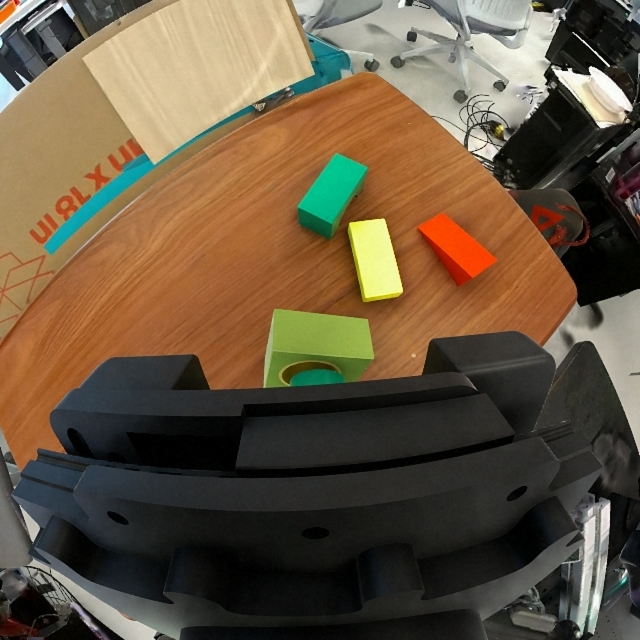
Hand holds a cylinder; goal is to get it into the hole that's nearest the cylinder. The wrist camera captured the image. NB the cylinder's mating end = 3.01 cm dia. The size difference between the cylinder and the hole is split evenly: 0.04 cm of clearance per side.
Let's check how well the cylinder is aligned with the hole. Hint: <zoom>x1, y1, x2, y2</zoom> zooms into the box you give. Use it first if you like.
<zoom>240, 290, 380, 430</zoom>
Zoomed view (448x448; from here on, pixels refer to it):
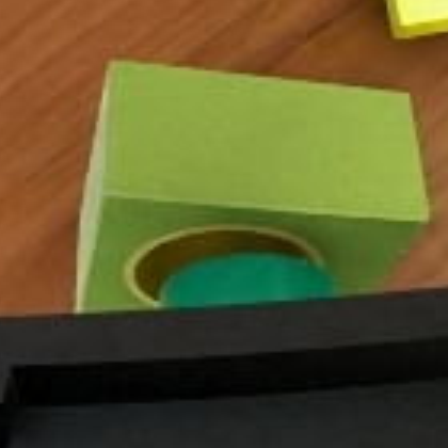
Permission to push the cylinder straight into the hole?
No. Shift the cylinder 3.8 mm to the left. Then push it straight in.
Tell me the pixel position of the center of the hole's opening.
(224, 275)
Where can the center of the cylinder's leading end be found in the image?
(247, 291)
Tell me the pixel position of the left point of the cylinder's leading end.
(159, 294)
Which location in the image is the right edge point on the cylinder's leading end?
(336, 286)
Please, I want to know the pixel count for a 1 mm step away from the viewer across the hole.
2.7
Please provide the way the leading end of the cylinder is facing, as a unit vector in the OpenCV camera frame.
[-0.05, -0.81, 0.58]
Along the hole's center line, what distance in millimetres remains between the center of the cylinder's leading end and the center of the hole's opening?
3.0 mm
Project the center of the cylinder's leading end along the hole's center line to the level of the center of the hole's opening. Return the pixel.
(247, 275)
